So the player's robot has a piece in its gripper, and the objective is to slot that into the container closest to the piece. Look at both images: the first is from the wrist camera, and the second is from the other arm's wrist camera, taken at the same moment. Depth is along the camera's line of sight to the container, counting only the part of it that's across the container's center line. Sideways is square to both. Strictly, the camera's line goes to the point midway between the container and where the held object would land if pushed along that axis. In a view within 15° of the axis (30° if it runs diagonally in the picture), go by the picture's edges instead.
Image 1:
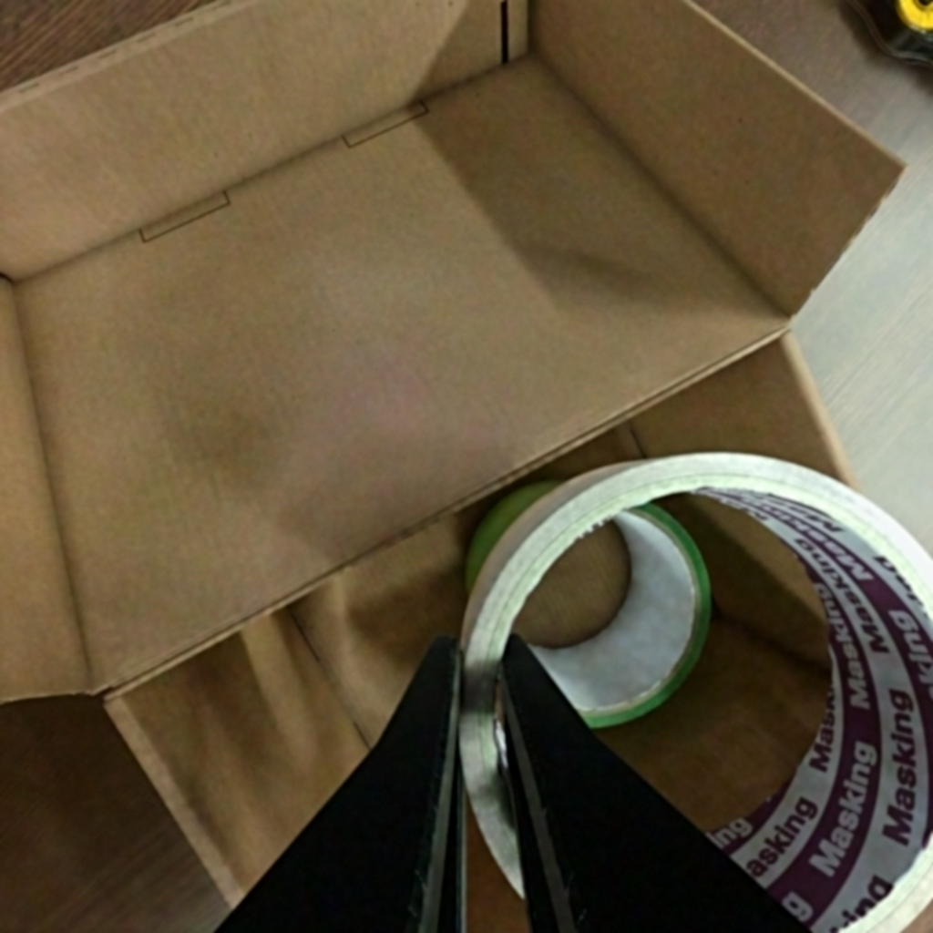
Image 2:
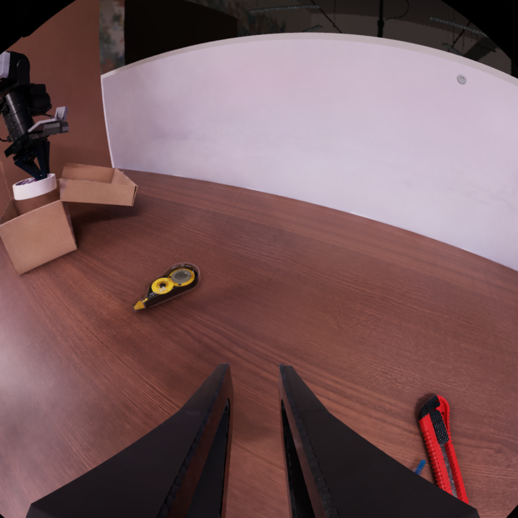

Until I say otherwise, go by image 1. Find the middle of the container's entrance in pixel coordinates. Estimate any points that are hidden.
(583, 725)

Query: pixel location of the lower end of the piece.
(659, 659)

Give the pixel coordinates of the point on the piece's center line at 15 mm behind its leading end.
(693, 690)

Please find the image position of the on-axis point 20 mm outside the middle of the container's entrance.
(618, 785)

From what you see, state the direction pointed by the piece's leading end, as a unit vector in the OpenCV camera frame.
[0.00, 0.04, 1.00]

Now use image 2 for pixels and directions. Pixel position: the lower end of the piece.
(35, 192)

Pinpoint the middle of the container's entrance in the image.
(31, 198)

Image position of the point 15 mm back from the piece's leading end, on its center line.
(34, 184)

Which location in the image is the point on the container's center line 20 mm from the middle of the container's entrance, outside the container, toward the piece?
(29, 189)

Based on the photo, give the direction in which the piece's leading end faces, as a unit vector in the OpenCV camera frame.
[-0.08, 0.87, 0.48]

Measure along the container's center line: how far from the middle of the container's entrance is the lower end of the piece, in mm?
13 mm

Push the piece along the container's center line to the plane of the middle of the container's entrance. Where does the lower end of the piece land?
(37, 198)

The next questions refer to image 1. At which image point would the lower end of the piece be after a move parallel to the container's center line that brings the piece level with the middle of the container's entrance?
(631, 634)

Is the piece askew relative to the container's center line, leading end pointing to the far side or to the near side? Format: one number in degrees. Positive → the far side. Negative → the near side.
7

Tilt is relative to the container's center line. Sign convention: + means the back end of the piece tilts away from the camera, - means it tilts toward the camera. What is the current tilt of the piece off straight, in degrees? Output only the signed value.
-7

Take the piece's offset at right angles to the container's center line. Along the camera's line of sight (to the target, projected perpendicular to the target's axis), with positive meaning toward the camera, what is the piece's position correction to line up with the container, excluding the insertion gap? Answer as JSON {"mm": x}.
{"mm": -10}

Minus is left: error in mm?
24 mm

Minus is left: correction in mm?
-24 mm

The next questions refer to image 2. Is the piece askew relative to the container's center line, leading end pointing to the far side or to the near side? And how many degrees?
2° to the near side

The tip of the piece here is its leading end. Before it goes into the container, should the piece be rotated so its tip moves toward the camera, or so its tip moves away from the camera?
It should be rotated so its tip moves away from the camera.
